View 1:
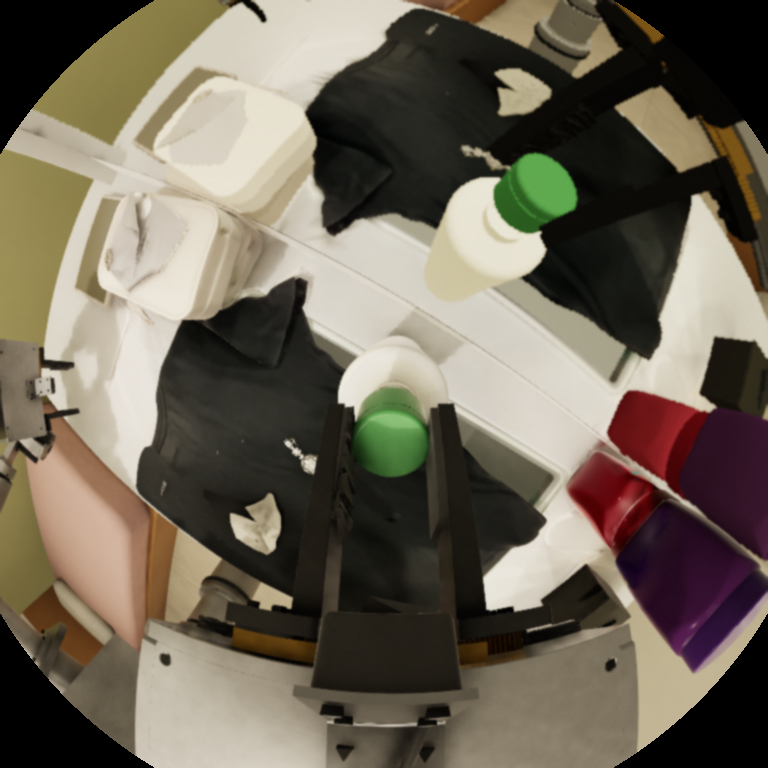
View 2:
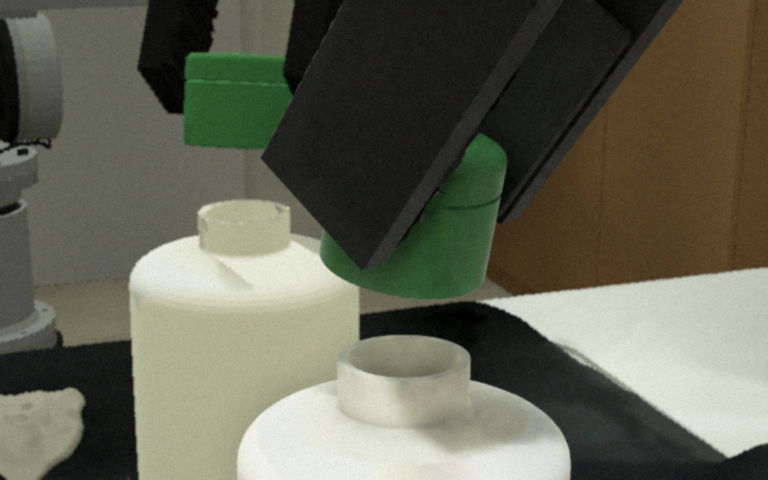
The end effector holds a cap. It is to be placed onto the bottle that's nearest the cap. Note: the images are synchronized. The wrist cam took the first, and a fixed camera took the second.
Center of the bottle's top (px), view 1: (393, 408)
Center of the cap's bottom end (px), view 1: (391, 418)
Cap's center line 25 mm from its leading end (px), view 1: (390, 446)
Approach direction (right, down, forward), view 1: [0.04, -0.18, 0.98]
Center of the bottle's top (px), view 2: (403, 356)
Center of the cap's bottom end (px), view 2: (402, 264)
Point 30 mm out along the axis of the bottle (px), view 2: (404, 207)
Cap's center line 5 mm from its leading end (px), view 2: (406, 240)
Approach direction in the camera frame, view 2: [0.00, 0.96, 0.27]
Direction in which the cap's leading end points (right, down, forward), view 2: [-0.15, 0.92, 0.36]
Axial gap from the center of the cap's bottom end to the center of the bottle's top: 18.8 mm
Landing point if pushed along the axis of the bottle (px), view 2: (401, 356)
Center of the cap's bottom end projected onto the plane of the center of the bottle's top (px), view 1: (392, 408)
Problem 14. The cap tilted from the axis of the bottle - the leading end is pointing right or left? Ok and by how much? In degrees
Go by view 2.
Left, 8.4°
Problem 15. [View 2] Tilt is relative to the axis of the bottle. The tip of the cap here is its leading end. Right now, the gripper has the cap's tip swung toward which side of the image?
Left
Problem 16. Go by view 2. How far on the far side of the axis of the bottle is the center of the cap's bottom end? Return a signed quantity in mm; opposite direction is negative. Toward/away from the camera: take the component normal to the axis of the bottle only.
-0.2
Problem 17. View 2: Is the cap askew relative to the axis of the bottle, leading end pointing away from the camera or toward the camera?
Away
